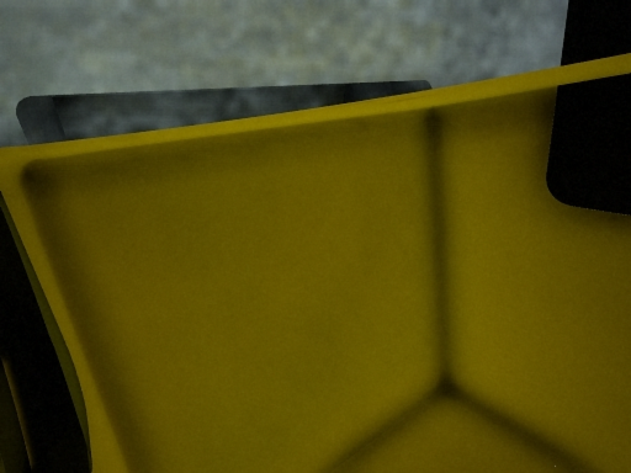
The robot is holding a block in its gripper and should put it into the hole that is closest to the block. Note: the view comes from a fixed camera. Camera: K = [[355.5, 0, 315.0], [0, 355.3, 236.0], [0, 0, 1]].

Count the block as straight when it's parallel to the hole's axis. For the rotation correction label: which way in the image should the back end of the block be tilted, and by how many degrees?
Left, 16°
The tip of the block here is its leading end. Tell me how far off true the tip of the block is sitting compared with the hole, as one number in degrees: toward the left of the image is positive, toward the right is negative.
16°
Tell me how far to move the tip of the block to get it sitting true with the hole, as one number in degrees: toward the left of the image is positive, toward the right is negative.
-16°
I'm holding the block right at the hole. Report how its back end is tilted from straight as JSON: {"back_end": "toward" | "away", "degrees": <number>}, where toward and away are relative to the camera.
{"back_end": "toward", "degrees": 20}
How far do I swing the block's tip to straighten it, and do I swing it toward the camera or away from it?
20°, toward the camera
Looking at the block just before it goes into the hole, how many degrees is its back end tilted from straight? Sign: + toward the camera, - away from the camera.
+20°
